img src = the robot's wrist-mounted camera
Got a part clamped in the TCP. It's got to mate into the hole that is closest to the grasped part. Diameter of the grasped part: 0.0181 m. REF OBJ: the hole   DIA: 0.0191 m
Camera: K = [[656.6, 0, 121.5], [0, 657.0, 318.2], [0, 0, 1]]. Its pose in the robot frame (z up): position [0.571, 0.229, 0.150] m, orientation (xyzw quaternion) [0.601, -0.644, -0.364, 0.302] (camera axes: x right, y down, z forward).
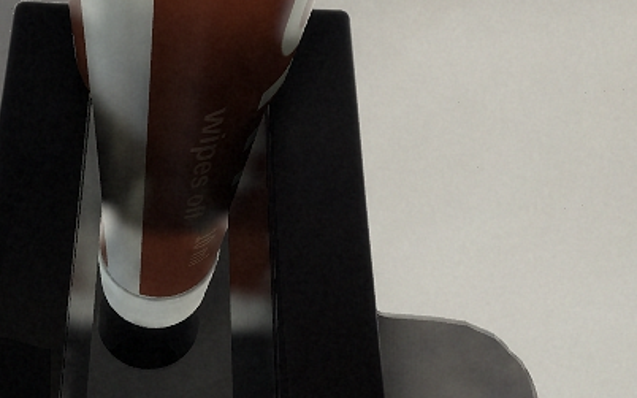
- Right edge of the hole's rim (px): (199, 325)
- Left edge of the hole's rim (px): (97, 314)

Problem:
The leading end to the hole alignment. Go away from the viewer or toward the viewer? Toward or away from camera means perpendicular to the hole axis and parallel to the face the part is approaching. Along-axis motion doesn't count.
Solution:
Toward

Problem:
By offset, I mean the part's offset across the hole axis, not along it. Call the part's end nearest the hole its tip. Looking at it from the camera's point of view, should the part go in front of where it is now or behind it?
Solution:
front
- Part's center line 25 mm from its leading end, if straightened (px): (162, 203)
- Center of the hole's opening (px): (148, 319)
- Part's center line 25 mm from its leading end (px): (161, 222)
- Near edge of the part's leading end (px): (148, 328)
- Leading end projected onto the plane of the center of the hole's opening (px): (151, 302)

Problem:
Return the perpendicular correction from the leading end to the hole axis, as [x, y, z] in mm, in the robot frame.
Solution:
[-0.8, 0.6, 3.5]
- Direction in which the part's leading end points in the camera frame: [0.01, 0.24, 0.97]

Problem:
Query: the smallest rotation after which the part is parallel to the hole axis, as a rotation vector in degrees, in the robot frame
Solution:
[1, 6, 0]

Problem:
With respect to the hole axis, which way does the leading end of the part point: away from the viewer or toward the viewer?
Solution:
Away

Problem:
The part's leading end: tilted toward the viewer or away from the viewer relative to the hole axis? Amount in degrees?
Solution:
Away, 6°
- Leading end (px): (154, 277)
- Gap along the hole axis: 11.7 mm
